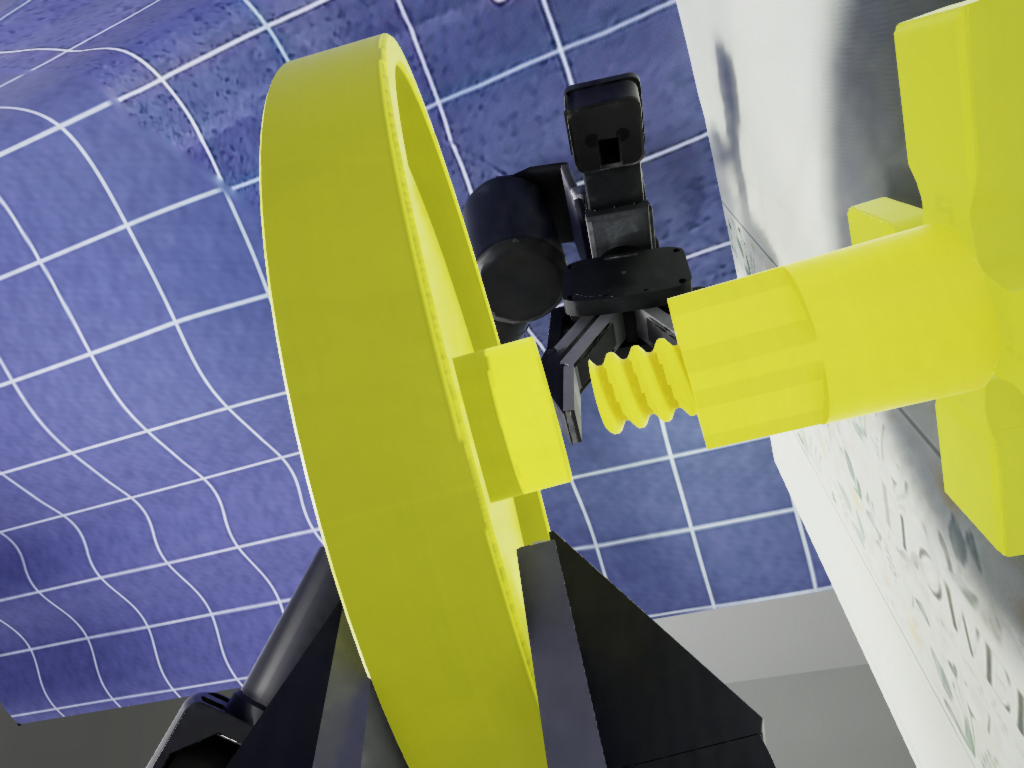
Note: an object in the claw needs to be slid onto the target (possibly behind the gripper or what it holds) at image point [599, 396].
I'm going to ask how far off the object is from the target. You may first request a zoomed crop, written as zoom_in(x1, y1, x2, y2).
zoom_in(430, 280, 680, 530)
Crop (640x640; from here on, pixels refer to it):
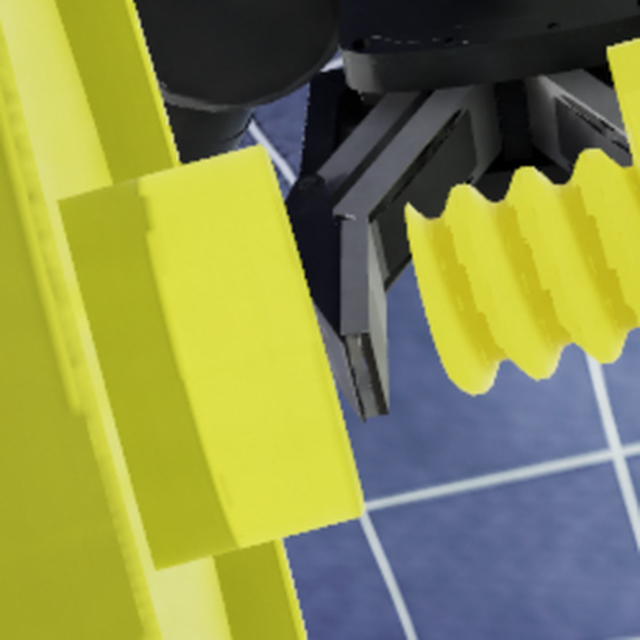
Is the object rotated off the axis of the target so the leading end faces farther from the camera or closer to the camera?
Farther
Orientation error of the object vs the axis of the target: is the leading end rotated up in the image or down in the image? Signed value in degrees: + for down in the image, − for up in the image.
-1
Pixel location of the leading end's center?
[315, 327]
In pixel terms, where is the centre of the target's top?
[433, 298]
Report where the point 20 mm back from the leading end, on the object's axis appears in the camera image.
[136, 376]
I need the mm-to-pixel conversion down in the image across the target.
9.5
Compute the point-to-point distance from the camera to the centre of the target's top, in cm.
17.3 cm
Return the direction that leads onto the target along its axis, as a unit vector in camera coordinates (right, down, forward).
[0.94, -0.25, -0.24]
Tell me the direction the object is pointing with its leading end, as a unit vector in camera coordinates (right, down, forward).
[0.96, -0.26, -0.04]
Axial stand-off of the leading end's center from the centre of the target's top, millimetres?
13.1 mm
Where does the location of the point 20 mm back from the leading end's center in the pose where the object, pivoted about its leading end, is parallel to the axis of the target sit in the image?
[143, 372]
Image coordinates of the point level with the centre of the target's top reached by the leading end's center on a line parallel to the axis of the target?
[433, 297]
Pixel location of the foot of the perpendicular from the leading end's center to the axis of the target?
[315, 328]
